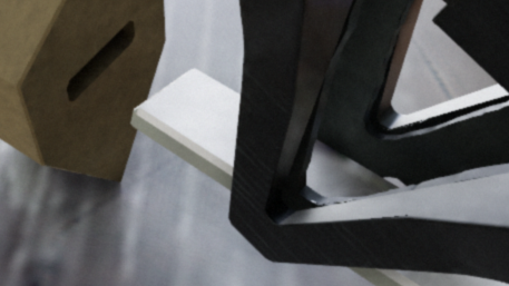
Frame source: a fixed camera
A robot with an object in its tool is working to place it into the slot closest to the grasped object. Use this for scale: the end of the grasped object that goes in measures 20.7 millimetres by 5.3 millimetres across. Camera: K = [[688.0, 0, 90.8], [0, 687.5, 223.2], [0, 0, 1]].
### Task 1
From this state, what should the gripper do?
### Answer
Swing the object's rear end 5° toward the top of the picture, pivoting on its leading end. Twist it 18° counterclockwise, as seen from its rear end. Move the object 0.5 mm to the far side. Then slide it straight in.
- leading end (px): (159, 92)
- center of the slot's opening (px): (101, 60)
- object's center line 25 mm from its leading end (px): (264, 162)
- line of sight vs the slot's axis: 60°
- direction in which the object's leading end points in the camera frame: [-0.72, -0.58, 0.38]
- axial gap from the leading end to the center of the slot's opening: 15.2 mm
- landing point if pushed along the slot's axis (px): (100, 61)
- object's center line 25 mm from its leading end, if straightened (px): (270, 152)
